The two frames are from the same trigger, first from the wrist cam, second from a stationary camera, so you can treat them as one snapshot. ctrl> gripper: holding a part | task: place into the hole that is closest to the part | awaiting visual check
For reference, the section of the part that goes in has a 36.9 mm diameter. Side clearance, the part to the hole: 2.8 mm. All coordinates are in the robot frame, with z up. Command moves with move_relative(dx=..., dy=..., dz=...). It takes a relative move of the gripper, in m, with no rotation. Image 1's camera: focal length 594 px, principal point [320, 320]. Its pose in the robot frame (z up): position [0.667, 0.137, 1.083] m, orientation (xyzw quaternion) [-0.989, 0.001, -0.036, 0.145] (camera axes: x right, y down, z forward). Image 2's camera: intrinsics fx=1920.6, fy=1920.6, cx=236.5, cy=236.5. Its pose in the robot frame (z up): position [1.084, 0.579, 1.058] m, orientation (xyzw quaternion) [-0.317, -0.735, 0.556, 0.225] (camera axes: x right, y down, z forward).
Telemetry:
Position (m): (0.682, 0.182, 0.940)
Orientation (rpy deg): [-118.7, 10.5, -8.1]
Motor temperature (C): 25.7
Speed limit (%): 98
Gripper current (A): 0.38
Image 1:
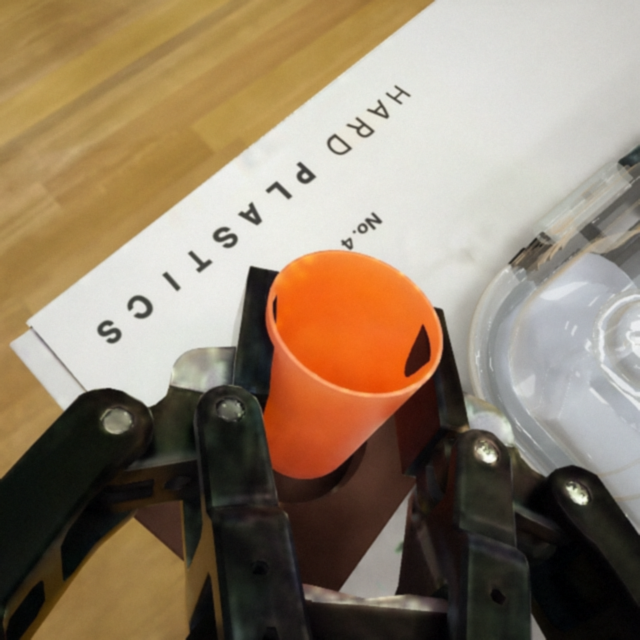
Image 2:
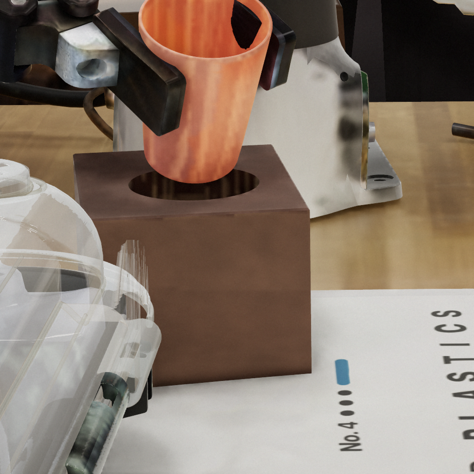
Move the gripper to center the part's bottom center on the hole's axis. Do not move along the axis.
move_relative(dx=0.000, dy=0.001, dz=0.000)
